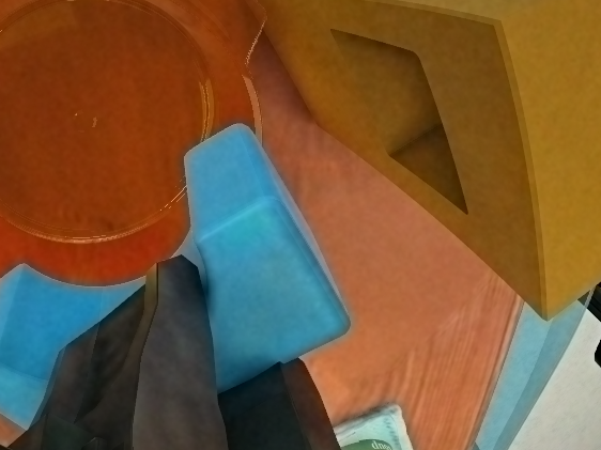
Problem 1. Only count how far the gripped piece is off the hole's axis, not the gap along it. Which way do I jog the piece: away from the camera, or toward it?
away
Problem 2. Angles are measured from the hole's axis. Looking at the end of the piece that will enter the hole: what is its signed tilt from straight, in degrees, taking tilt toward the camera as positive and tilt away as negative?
7°
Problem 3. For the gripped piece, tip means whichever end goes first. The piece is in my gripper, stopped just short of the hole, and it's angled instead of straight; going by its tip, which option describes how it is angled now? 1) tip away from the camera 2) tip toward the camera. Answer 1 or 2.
2
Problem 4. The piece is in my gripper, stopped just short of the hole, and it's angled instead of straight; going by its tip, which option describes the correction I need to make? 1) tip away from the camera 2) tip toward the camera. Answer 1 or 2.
1
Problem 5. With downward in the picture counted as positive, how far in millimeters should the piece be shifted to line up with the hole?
-6.6 mm
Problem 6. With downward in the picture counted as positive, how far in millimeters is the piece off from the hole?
+6.6 mm
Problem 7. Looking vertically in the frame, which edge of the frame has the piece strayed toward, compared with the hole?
The bottom edge
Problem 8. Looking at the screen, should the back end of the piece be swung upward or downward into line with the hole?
downward
